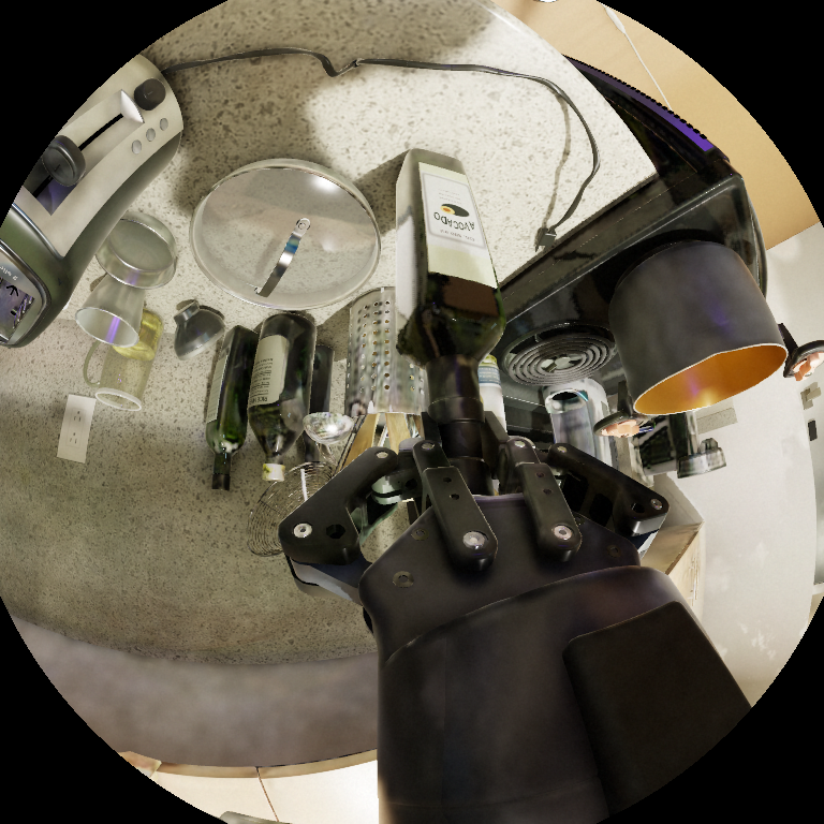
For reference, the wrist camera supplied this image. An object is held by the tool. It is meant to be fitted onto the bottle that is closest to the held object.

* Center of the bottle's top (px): (459, 461)
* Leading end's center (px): (461, 471)
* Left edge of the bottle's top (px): (435, 462)
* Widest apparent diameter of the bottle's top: 47 px
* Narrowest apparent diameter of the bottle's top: 7 px
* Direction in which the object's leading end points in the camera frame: [-0.02, -0.80, 0.60]
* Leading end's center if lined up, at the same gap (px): (459, 472)
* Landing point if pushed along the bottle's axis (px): (460, 460)

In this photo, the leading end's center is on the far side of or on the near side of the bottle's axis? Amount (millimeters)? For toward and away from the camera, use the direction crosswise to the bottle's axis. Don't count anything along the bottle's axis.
Can't tell exactly from this view: probably between 8.0 mm to the near side and 8.0 mm to the far side. I'd look again from closer, or from another side.

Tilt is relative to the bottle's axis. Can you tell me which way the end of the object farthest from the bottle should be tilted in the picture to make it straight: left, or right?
Left

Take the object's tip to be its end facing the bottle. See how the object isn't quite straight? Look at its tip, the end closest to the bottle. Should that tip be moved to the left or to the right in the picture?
Right

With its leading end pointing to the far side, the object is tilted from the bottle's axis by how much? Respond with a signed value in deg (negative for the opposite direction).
19

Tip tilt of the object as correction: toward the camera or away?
As correction, the tip should be tilted 19° toward the camera.
